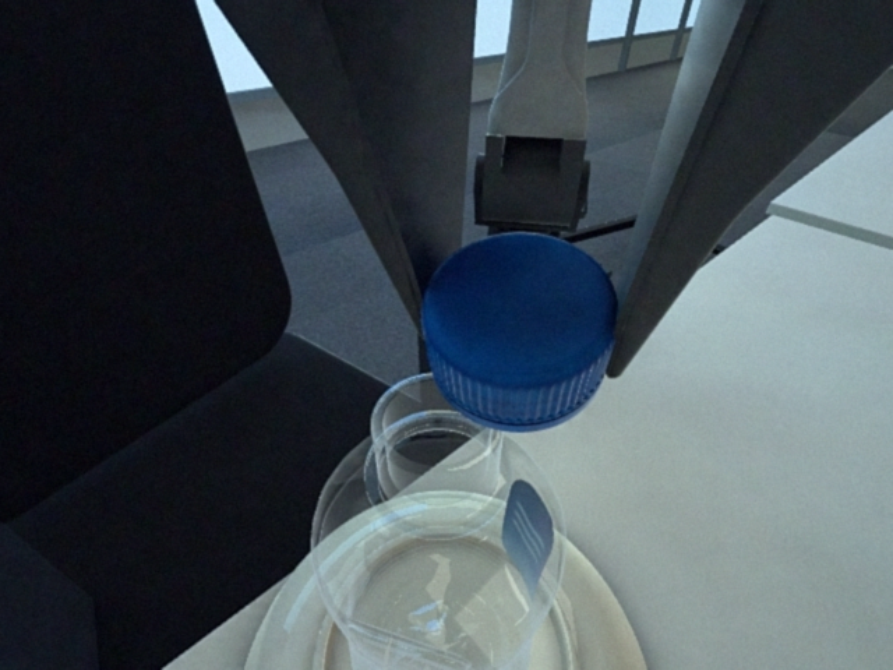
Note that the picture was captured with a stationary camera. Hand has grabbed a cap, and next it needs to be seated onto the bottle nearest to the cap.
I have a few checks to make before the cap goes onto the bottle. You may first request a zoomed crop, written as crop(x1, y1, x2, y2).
crop(340, 130, 750, 540)
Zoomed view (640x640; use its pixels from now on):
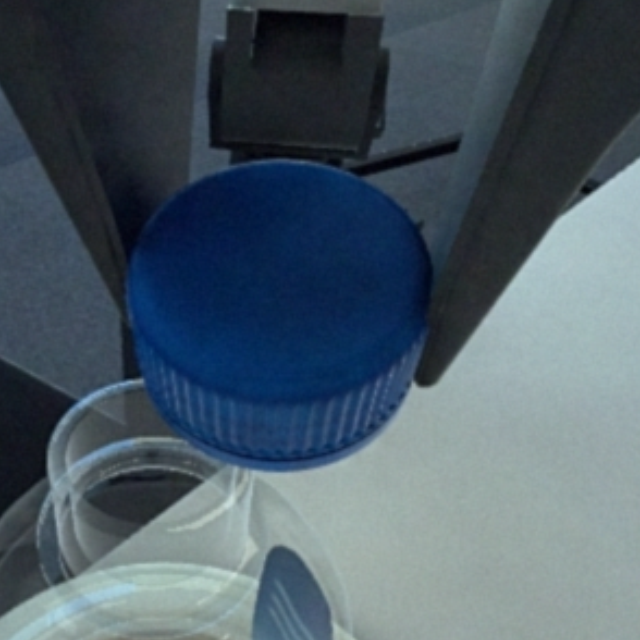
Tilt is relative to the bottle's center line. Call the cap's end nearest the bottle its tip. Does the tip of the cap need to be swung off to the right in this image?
No.
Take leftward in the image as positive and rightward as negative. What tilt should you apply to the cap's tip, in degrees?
5°
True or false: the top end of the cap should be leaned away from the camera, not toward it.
True
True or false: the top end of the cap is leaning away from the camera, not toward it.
False
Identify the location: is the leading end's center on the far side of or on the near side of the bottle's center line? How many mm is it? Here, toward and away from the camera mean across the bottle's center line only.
far side, 4.8 mm
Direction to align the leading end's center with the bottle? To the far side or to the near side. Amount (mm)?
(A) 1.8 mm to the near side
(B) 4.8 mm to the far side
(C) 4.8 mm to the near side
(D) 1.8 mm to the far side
C
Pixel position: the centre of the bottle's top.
[151, 449]
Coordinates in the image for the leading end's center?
[273, 347]
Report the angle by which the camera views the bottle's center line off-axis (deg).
41°
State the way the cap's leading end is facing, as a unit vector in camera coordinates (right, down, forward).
[0.10, 0.58, 0.81]
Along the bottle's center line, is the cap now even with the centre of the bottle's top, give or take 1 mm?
no
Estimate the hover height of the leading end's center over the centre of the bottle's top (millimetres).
14.4 mm
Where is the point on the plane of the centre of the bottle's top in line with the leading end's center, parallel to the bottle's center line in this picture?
[262, 429]
